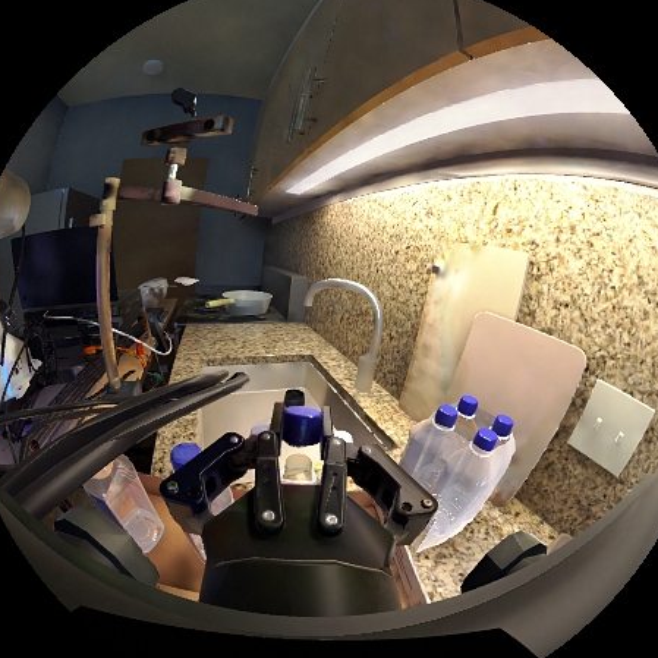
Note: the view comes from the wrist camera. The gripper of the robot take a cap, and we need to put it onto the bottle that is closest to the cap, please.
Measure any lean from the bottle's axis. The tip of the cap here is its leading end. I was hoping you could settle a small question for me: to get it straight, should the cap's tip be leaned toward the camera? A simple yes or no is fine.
No
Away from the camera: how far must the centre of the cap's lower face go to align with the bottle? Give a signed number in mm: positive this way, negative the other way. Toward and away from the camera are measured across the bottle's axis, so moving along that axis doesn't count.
11.5
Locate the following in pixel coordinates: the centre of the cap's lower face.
(300, 438)
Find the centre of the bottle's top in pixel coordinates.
(298, 462)
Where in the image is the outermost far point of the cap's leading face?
(301, 432)
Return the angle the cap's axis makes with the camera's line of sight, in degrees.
69°
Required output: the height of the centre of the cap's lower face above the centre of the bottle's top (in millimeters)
37.1 mm
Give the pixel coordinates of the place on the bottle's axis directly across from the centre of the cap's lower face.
(301, 429)
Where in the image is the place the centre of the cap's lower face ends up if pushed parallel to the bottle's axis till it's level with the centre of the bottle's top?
(297, 472)
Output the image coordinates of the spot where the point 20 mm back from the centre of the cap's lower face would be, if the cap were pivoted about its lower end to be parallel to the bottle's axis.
(302, 416)
